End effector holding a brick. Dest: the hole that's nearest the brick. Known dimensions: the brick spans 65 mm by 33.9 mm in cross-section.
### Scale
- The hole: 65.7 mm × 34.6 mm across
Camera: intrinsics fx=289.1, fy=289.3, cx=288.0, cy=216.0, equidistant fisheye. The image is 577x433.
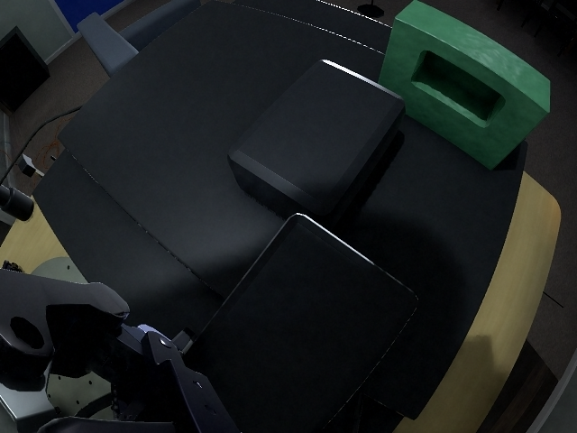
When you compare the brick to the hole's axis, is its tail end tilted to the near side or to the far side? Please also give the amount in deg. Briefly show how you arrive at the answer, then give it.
If it were straight, the brick would be seen about 74° from end-on
It's seen about 79° from end-on
Its tail end leans 79 - 74 = 5° to the far side, so its leading end points to the near side
Answer: Far side, 5°
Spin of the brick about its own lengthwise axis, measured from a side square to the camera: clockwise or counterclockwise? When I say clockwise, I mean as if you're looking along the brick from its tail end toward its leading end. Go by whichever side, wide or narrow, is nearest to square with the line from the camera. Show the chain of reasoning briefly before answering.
Across its leading end, its midline runs from (299, 217) to (410, 296)
Square to the camera, that would run from (300, 218) to (412, 296)
So it's rolled about 3° clockwise
Answer: Clockwise
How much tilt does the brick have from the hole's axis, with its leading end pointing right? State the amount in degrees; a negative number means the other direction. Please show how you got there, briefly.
Leading end at (356, 257)
50 mm back along its center line: (288, 348)
If it were straight, that would be at (289, 351)
The difference has a component of 2.7 px left
At about 2.32 px/mm, that's 2.7 / 2.32 = 1.2 mm
Its tail end leans asin(1.2 / 50) = 1° that way, so its leading end points right
Answer: 1
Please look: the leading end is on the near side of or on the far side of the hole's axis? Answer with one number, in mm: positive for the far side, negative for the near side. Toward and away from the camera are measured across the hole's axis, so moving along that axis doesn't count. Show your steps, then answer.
Leading end at (356, 257), hole at (456, 89)
Gap along the axis ≈ 138.2 mm
Pushed straight in, it lands at (453, 86)
Its miss has a component of 1.2 px to the near side
Scale that way ≈ 1.12 px/mm
Offset = 1.2 / 1.12 = 1.1 mm
Answer: -1.1
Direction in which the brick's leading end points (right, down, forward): [0.60, -0.78, 0.16]
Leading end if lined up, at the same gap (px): (361, 261)
